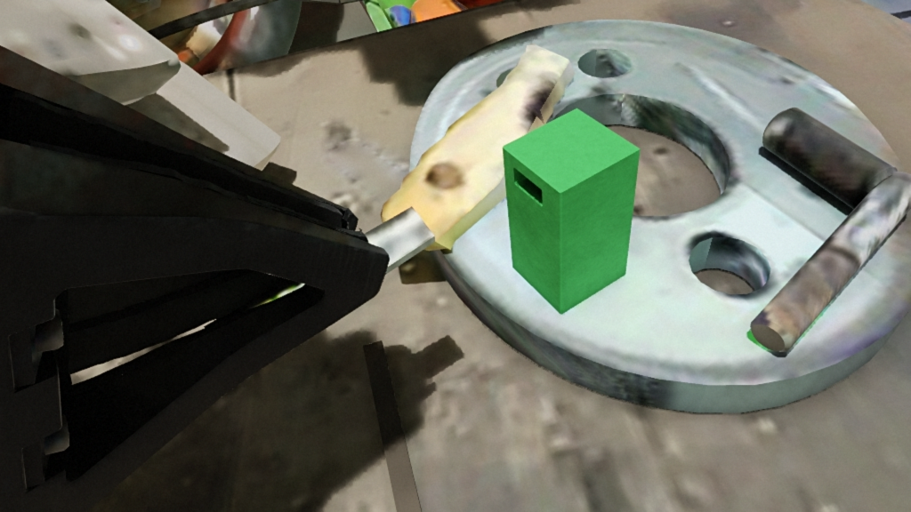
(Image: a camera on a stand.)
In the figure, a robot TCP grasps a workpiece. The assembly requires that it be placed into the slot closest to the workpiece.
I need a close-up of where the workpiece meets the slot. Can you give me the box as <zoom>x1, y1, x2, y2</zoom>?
<zoom>350, 80, 600, 330</zoom>
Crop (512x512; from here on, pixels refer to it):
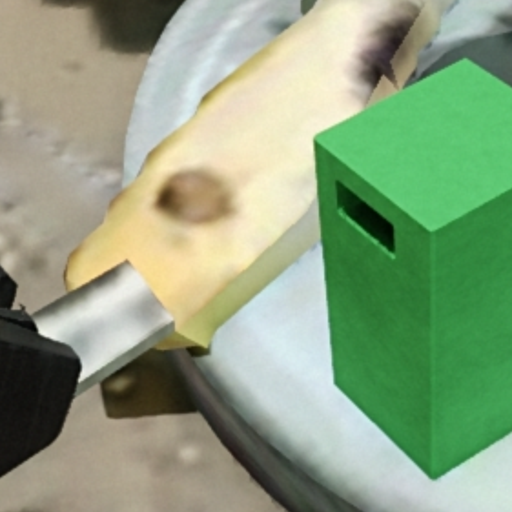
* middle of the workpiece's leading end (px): (151, 294)
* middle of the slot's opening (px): (364, 219)
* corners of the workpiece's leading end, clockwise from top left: (127, 256), (174, 318), (175, 332), (130, 271)
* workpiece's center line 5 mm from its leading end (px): (114, 317)
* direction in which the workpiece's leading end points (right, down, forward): [0.82, -0.53, 0.21]
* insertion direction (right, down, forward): [0.84, -0.46, 0.29]
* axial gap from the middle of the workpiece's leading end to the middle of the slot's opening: 30.3 mm
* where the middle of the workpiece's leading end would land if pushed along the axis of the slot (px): (365, 181)
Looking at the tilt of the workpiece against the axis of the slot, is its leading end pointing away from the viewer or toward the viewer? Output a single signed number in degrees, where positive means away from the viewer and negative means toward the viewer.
-4
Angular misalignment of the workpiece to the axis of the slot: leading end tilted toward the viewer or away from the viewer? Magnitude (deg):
toward, 4 degrees
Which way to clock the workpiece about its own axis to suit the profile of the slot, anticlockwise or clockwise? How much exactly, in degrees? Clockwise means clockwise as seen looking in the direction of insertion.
anticlockwise, 20 degrees
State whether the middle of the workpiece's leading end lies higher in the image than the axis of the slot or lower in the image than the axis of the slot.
higher
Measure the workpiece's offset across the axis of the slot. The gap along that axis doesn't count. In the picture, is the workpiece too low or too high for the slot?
It's too high in the picture.
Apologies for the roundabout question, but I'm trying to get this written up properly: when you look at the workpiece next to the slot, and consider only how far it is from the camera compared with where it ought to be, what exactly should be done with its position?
Move it farther from the camera
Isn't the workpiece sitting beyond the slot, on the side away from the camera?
No
